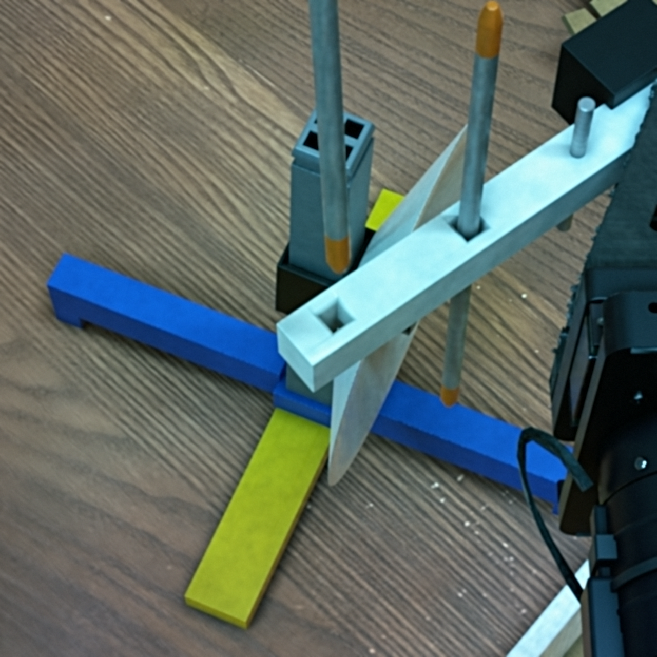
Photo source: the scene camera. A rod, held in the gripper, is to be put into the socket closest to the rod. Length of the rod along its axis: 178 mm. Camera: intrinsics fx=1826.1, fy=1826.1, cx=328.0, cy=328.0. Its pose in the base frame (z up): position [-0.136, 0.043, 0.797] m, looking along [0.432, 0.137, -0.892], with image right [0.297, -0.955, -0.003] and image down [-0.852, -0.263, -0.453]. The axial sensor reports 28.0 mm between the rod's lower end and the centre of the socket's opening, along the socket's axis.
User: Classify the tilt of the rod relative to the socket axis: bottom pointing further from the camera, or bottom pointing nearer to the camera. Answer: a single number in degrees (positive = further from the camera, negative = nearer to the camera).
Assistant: -7
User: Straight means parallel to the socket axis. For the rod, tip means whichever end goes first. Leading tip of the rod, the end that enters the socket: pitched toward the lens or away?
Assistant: Toward the lens
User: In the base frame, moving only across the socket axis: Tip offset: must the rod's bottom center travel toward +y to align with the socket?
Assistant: yes
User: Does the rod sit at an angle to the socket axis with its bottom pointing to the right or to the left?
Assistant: right
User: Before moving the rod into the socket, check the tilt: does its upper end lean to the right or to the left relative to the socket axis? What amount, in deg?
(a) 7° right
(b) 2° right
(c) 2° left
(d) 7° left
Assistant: c
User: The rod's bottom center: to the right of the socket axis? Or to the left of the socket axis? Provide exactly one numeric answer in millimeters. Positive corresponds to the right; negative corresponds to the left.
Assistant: 0.8
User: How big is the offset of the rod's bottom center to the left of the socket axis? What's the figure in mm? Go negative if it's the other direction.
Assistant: -0.8
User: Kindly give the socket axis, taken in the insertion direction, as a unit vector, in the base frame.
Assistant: [0.00, 0.00, -1.00]
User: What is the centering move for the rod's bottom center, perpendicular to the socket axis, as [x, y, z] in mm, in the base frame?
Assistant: [2.7, 1.7, 0.0]
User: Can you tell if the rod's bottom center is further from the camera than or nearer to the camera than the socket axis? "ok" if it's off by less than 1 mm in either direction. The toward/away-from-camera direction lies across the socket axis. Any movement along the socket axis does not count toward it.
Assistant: nearer
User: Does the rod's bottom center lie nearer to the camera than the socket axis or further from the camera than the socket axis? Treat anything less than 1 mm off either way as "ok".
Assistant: nearer
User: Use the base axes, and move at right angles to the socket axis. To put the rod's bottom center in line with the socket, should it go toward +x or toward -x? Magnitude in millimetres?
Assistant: +x, 2.7 mm
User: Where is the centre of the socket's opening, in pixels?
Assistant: [335, 316]
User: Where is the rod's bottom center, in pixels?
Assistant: [339, 269]
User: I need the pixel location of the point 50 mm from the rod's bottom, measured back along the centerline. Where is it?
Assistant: [330, 118]
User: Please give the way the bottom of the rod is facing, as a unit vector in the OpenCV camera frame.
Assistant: [0.04, 0.56, 0.83]
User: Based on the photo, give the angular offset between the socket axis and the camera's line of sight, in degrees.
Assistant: 27°
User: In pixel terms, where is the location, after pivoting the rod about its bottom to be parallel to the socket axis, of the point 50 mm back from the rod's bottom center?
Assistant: [339, 144]
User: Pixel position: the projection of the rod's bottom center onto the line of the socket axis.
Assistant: [335, 257]
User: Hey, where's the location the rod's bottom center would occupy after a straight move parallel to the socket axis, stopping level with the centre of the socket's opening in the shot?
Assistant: [338, 328]
